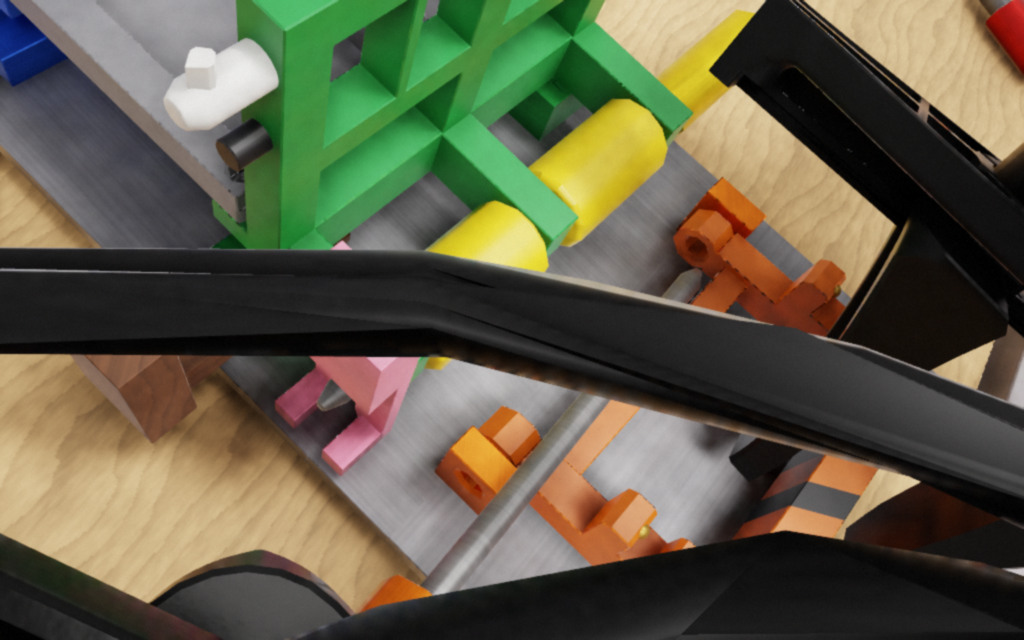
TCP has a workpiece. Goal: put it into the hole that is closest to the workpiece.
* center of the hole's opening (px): (694, 248)
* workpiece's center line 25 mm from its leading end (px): (654, 324)
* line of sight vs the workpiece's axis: 40°
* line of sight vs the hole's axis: 51°
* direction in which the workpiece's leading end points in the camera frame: [0.56, -0.54, 0.63]
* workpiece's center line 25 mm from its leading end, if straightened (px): (642, 331)
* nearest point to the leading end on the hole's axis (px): (679, 264)
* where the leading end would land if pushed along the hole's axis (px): (712, 255)
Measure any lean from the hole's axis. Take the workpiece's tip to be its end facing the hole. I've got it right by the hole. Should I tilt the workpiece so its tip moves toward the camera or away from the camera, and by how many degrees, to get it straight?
Tip toward the camera, 12°
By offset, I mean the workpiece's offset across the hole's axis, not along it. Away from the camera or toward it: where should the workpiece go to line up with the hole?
Away from it
